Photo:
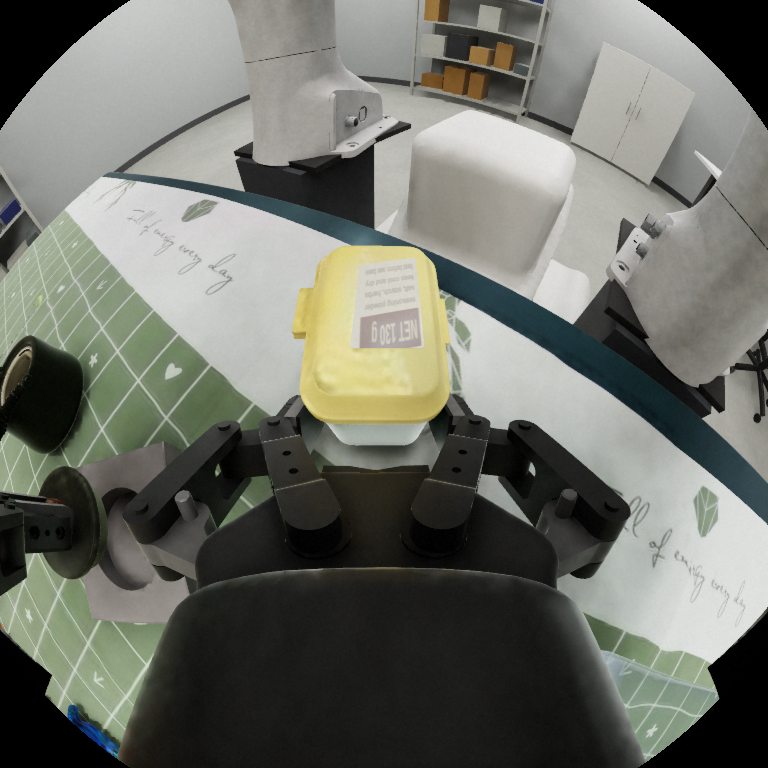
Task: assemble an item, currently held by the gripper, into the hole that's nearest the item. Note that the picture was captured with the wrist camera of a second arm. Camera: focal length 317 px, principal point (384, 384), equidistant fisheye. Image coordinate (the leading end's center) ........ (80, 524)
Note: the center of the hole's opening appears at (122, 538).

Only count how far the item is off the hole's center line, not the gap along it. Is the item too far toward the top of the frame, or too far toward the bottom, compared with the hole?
Too far toward the top

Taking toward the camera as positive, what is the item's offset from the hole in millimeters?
-8.4 mm

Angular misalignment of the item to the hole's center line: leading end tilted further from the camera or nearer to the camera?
Further

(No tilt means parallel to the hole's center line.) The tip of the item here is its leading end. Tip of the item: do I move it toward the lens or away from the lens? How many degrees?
Toward the lens, 2°
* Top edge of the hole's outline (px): (120, 487)
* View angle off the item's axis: 50°
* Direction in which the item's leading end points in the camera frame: [-0.06, 0.43, 0.90]
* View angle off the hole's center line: 45°
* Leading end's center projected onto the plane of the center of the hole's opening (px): (112, 528)
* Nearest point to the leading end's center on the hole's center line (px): (89, 536)
